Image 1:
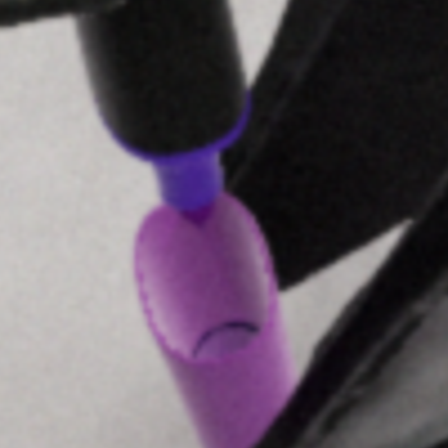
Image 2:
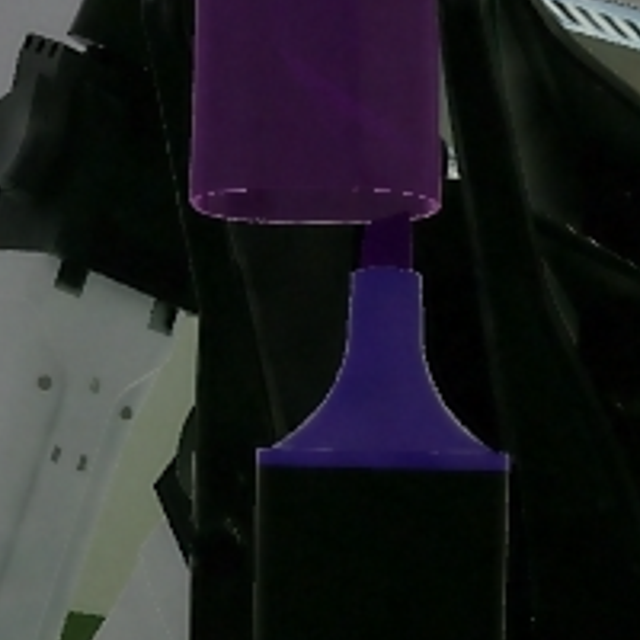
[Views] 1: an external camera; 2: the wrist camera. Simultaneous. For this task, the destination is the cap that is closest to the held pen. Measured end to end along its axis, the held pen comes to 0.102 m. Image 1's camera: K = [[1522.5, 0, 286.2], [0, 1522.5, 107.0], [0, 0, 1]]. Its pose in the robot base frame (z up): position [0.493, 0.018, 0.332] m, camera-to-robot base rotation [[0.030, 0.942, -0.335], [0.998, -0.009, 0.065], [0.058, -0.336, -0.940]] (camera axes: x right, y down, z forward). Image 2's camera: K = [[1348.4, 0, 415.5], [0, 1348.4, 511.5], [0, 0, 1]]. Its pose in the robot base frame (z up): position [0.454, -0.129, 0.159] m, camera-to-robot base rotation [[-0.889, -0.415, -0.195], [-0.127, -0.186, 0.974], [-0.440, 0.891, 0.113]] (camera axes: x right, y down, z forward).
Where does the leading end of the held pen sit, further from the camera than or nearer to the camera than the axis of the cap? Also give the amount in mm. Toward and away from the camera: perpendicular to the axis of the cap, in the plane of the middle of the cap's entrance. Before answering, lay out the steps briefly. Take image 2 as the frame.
Image 2: leading end at (389, 211), cap at (315, 206)
Image 1: leading end at (198, 220), cap at (203, 272)
Let g be the gap along the axis, d the offset away from image 2's camera, and s the offset to the right in image 2
s ≈ 7.9 mm
In image 2 it looks 0.3 mm out along the axis: 0.97 g + 0.23 d - 0.01 s = 0.3
In image 1 it looks 1.5 mm across the axis (right is positive): 0.99 d + 0.16 s = 1.5
Solving: g = 0.3 mm, d = 0.2 mm
Answer: 0.2 mm further
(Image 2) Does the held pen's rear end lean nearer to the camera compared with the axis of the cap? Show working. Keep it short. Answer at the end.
If it were straight, the held pen would be seen about 77° from end-on
It's seen about 80° from end-on
Its rear end leans 80 - 77 = 3° further from the camera, so its leading end points nearer to the camera
Answer: No
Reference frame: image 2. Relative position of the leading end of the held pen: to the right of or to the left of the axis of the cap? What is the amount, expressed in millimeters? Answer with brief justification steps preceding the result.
Leading end at (389, 211), cap at (315, 206)
Gap along the axis ≈ 0.3 mm
Pushed straight in, it lands at (389, 208)
Its miss has a component of 73.7 px to the right
Scale that way ≈ 9.28 px/mm
Offset = 73.7 / 9.28 = 7.9 mm
Answer: 7.9 mm right
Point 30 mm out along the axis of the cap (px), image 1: (148, 104)
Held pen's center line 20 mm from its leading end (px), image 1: (173, 111)
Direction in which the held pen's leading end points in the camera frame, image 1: [0.10, 0.68, 0.72]
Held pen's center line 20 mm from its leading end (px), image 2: (385, 396)
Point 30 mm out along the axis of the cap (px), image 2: (311, 484)
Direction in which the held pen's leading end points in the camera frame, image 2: [0.02, -1.00, -0.04]
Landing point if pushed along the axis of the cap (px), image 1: (198, 221)
